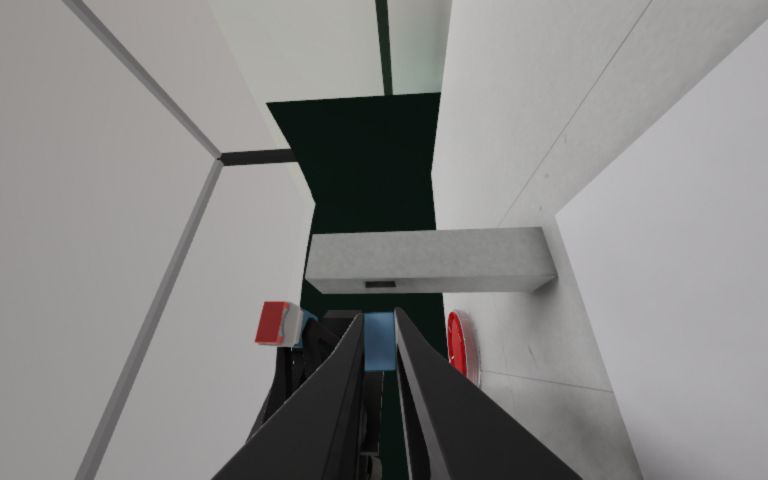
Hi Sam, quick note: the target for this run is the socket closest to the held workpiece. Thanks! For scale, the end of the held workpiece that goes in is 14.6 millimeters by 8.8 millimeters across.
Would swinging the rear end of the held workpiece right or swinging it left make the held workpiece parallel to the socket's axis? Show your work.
Leading end at [379, 312]
20 mm back along its center line: [380, 360]
If it were straight, that would be at [377, 360]
The difference has a component of 2.5 px right
At about 2.35 px/mm, that's 2.5 / 2.35 = 1.1 mm
Its rear end leans asin(1.1 / 20) = 3° that way, so its leading end points left
So: Left
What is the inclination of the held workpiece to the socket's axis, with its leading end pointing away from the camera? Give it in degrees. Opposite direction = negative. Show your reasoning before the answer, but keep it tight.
If it were straight, the held workpiece would be seen about 79° from end-on
It's seen about 85° from end-on
Its rear end leans 85 - 79 = 6° farther from the camera, so its leading end points closer to the camera
So: -6
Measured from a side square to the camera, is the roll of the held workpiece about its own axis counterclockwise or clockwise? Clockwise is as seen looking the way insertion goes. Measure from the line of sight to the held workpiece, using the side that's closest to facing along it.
Counterclockwise
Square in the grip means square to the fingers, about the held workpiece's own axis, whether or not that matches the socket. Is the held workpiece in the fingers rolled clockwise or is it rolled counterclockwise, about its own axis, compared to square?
Counterclockwise
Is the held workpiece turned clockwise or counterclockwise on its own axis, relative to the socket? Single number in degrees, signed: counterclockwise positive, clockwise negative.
0
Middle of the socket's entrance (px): [379, 284]
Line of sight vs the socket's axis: 72°
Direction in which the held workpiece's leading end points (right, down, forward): [-0.03, -0.93, 0.37]
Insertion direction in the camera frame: [0.02, -0.88, 0.47]
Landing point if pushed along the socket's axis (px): [379, 284]
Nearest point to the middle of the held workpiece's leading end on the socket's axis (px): [378, 312]
